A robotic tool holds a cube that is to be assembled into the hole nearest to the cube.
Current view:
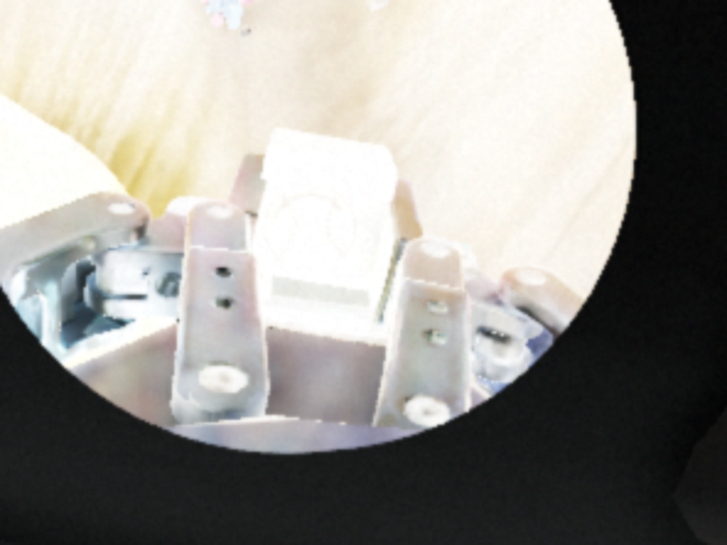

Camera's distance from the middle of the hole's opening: 20.4 cm
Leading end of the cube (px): (310, 261)
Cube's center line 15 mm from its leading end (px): (321, 205)
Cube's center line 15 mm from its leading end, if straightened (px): (316, 206)
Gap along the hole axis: 7.8 mm

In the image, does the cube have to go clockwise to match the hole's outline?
Yes.

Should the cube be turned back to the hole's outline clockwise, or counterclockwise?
clockwise
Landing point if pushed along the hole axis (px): (307, 289)

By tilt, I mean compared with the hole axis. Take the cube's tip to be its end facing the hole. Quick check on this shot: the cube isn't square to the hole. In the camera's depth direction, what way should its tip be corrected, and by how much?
Away from the camera, 4°

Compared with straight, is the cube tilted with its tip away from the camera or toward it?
It's tilted with its tip toward the camera.

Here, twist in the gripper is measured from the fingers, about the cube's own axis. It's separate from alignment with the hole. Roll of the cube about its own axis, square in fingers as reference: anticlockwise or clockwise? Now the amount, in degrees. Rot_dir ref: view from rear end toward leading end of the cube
1 degree clockwise

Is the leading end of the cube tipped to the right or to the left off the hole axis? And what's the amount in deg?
5 degrees left

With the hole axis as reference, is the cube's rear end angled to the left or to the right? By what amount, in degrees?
5 degrees right

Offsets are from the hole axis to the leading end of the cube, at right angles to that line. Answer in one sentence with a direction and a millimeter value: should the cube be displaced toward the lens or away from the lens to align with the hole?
It should be displaced 6.7 mm away from the lens.
